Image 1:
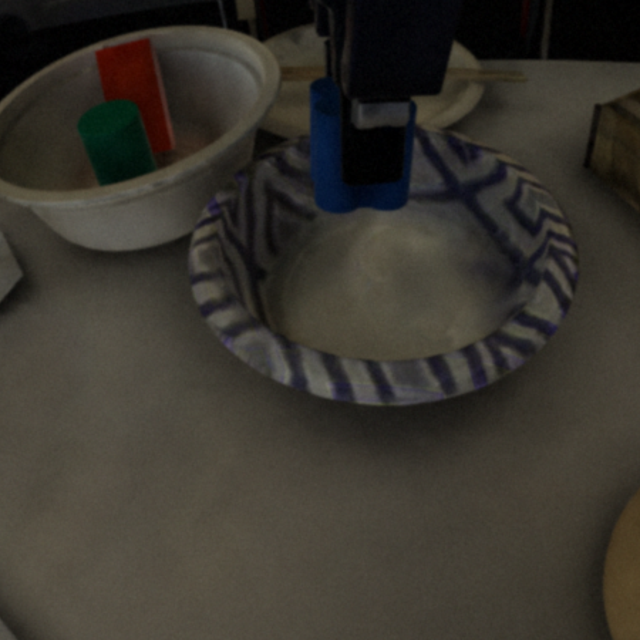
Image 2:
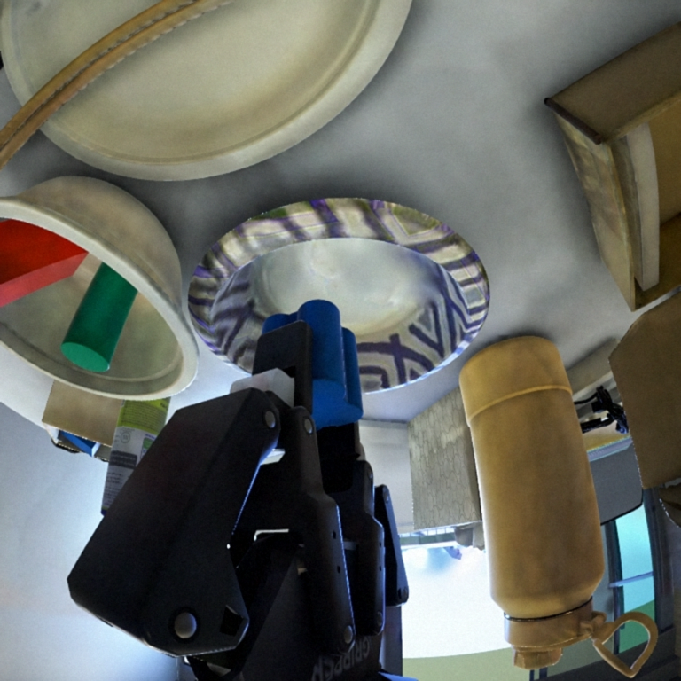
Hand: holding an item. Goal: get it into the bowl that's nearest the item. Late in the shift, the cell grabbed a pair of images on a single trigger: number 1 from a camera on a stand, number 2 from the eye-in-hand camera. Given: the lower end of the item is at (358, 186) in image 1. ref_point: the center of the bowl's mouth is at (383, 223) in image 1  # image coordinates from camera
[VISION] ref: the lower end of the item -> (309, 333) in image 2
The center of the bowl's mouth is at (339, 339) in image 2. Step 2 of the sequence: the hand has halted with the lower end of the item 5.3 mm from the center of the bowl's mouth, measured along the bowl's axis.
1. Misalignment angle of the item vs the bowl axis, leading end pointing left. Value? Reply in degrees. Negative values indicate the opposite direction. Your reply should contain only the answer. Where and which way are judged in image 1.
4
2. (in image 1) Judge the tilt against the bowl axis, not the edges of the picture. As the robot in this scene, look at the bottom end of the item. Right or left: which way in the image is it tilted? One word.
left
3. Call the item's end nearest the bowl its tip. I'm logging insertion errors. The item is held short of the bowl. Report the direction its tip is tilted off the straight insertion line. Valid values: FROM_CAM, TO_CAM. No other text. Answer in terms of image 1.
TO_CAM
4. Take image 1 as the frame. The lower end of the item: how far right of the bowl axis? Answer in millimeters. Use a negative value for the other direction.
-10
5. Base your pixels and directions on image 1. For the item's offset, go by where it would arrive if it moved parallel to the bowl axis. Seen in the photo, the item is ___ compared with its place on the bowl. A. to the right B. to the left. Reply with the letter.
B
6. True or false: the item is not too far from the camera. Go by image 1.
False
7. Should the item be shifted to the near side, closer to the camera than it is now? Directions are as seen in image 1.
Yes
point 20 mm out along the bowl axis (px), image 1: (383, 182)
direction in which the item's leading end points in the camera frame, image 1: [0.05, 0.73, 0.68]
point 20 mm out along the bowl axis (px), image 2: (339, 375)
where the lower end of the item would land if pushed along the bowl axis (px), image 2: (310, 324)
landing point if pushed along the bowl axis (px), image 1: (358, 196)
